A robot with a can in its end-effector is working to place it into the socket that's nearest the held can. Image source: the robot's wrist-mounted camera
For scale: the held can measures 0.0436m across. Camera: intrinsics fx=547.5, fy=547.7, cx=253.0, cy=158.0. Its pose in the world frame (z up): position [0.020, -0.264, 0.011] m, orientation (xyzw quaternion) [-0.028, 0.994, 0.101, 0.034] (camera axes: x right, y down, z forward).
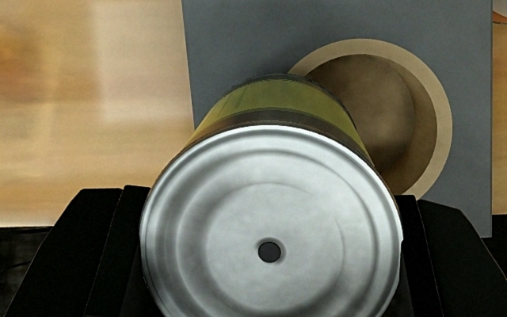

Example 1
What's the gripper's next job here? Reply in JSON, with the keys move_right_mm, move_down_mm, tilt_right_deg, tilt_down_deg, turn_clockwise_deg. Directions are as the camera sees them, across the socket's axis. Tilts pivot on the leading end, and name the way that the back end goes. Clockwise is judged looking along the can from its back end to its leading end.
{"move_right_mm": 22.8, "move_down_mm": -3.6, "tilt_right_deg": -1, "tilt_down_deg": -5, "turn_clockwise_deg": 0}

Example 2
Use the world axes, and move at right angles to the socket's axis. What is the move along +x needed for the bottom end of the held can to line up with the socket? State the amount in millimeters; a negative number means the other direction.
-22.6

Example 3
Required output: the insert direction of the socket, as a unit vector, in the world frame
[0.00, 0.00, -1.00]

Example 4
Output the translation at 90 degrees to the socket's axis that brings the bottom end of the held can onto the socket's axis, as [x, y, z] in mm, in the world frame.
[-22.6, -4.7, 0.0]

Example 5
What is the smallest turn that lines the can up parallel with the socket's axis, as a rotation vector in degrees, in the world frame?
[5, 1, 0]
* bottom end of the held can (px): (277, 153)
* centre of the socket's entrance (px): (357, 133)
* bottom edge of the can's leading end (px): (276, 228)
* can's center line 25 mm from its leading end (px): (274, 183)
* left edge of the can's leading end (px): (197, 152)
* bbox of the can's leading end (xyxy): [196, 72, 358, 228]
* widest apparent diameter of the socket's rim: 159 px
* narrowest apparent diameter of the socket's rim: 152 px
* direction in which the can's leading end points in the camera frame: [0.06, -0.28, 0.96]

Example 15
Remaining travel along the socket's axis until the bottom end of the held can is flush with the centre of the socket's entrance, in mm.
Hard to tell when looking along the axis: about 3 to 20 mm. A side view would help.
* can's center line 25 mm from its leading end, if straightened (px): (273, 175)
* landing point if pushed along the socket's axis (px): (278, 144)
